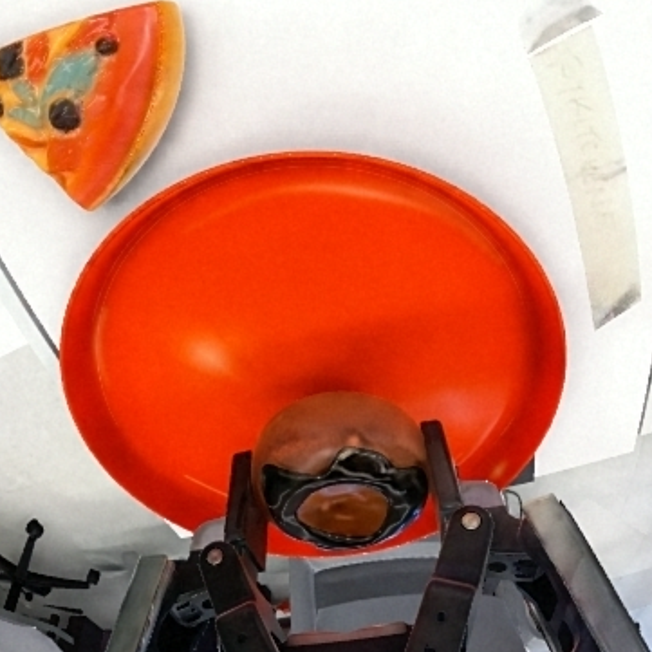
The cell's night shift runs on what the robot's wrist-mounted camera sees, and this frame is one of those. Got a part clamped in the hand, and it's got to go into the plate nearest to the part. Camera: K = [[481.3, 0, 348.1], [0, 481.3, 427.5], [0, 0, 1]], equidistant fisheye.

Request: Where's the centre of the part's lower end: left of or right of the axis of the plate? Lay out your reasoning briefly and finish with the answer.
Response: Leading end at (339, 452), plate at (312, 419)
Gap along the axis ≈ 7.9 mm
Pushed straight in, it lands at (339, 436)
Its miss has a component of 25.8 px right
Scale that way ≈ 2.81 px/mm
Offset = 25.8 / 2.81 = 9.2 mm
Answer: right
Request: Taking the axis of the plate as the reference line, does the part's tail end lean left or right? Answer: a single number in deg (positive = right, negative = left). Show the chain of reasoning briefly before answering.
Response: Leading end at (339, 452)
20 mm back along its center line: (342, 497)
If it were straight, that would be at (342, 496)
The difference has a component of 0.5 px right
At about 3.1 px/mm, that's 0.5 / 3.1 = 0.2 mm
Its tail end leans asin(0.2 / 20) = 1° that way, so its leading end points left
Answer: 1
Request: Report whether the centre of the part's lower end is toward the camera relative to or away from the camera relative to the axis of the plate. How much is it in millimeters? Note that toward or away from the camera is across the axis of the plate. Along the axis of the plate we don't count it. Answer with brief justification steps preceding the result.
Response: Leading end at (339, 452), plate at (312, 419)
Gap along the axis ≈ 7.9 mm
Pushed straight in, it lands at (339, 436)
Its miss has a component of 18.2 px away from the camera
Scale that way ≈ 2.06 px/mm
Offset = 18.2 / 2.06 = 8.8 mm
Answer: away, 8.8 mm
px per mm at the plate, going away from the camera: 2.1
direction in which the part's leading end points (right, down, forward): [-0.06, -0.69, 0.72]
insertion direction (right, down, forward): [-0.05, -0.68, 0.73]
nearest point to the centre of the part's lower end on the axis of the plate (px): (312, 434)
